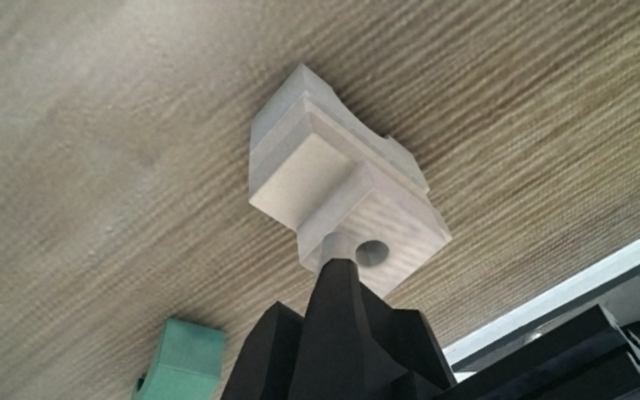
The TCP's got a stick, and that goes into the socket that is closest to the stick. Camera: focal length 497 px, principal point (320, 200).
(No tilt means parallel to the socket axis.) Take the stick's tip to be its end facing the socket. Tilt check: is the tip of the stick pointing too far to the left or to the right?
right
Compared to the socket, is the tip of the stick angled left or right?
Right.
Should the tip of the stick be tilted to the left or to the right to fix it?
The tip should be tilted to the left.
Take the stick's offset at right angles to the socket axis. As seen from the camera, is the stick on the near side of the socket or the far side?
near
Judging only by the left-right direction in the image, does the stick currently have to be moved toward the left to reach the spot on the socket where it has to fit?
No
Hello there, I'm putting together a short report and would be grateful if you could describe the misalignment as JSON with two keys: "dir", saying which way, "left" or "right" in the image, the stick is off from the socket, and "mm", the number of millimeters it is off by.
{"dir": "left", "mm": 8.2}
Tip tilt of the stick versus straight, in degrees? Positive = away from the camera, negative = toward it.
+5°
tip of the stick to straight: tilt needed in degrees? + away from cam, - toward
-5°
